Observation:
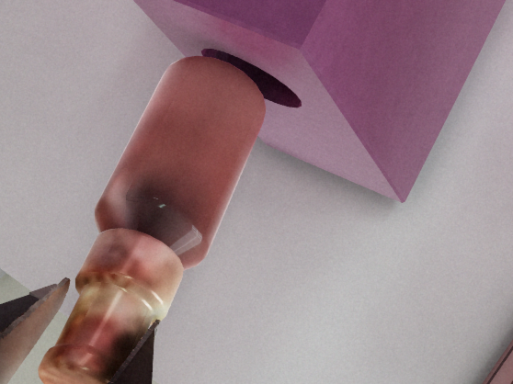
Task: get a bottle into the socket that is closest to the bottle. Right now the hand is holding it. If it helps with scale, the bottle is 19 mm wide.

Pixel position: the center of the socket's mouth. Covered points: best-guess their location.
[251, 78]
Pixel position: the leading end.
[217, 89]
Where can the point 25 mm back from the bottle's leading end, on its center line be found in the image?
[165, 201]
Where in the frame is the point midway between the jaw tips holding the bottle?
[111, 309]
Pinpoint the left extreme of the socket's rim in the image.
[200, 50]
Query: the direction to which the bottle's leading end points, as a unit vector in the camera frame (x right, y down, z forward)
[0.23, -0.77, 0.59]
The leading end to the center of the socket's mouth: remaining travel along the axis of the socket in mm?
5 mm
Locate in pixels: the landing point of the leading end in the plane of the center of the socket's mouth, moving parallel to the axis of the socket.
[231, 65]
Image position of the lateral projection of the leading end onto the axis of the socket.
[238, 103]
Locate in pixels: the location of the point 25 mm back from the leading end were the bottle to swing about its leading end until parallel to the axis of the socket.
[148, 216]
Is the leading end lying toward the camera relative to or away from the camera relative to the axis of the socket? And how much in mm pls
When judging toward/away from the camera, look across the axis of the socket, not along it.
toward, 2 mm
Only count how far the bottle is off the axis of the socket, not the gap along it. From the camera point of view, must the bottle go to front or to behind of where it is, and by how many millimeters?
To behind, 2 mm
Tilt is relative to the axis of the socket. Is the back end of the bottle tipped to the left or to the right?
right
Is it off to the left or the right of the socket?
left
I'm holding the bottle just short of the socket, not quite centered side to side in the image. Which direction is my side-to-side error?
Leftward.
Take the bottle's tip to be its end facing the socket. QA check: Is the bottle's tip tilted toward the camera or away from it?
The tip is tilted 26° away from the camera.
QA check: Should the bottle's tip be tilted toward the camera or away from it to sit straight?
The tip should be tilted 26° toward the camera.
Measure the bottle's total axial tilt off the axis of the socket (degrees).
26 deg
